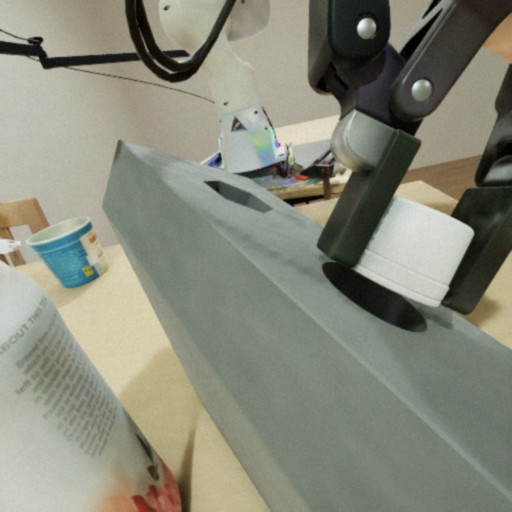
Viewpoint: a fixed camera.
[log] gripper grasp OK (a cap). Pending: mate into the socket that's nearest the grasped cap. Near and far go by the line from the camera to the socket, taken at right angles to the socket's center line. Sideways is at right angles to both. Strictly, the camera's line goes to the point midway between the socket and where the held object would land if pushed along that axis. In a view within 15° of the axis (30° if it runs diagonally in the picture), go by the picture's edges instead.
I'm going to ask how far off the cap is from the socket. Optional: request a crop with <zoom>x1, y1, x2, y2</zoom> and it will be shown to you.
<zoom>270, 170, 500, 400</zoom>
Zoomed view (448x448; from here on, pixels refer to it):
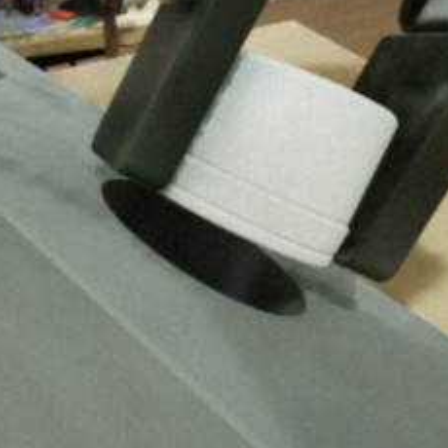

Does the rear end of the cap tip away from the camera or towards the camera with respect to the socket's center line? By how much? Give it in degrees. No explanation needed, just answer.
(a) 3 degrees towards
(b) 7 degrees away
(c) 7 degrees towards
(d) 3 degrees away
b

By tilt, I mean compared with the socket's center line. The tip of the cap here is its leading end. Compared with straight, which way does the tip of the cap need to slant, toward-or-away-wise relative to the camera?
Away from the camera

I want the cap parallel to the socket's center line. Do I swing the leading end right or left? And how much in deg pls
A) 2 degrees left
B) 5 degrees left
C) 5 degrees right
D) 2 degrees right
B

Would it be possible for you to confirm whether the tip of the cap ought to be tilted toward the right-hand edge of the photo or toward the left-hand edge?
It ought to be tilted toward the left-hand edge.

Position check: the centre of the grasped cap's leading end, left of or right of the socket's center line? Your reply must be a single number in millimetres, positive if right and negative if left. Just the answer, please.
0.5

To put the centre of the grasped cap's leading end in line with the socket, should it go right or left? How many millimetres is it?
Left, 0.5 mm

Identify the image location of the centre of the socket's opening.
[199, 239]

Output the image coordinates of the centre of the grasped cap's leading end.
[221, 213]

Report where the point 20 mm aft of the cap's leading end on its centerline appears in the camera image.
[284, 100]

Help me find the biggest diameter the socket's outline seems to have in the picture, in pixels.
238 px

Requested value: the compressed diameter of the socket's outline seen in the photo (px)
63 px

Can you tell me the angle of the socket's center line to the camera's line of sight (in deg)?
74 degrees

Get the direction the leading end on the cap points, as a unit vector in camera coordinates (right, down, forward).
[-0.40, 0.89, 0.22]

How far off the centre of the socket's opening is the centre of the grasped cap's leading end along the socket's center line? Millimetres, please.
5.5 mm

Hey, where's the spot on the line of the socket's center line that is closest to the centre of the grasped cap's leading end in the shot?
[218, 212]

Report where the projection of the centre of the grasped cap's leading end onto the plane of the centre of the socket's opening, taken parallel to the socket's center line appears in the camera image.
[202, 240]
